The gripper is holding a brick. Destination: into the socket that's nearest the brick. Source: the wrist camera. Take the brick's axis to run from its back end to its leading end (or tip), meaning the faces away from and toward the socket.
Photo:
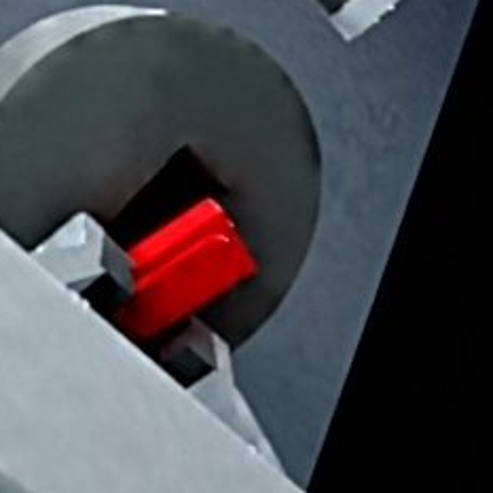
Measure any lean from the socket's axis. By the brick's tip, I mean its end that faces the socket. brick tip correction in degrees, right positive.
-10
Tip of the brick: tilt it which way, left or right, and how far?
10° to the left
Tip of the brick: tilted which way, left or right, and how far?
10° to the right
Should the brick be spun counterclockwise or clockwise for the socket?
Counterclockwise
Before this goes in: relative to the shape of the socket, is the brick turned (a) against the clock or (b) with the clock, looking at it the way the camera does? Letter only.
b
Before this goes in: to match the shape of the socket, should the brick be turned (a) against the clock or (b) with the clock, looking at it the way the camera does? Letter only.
a
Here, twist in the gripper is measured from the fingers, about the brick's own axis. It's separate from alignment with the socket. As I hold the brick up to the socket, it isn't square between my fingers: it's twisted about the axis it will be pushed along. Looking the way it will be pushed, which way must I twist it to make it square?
Counterclockwise
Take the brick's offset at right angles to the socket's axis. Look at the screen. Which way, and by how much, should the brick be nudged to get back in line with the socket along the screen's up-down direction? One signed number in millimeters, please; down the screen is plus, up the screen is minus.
-9 mm
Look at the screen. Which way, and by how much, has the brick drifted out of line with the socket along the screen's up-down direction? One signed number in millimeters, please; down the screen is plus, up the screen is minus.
+9 mm
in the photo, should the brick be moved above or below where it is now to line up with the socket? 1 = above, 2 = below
1
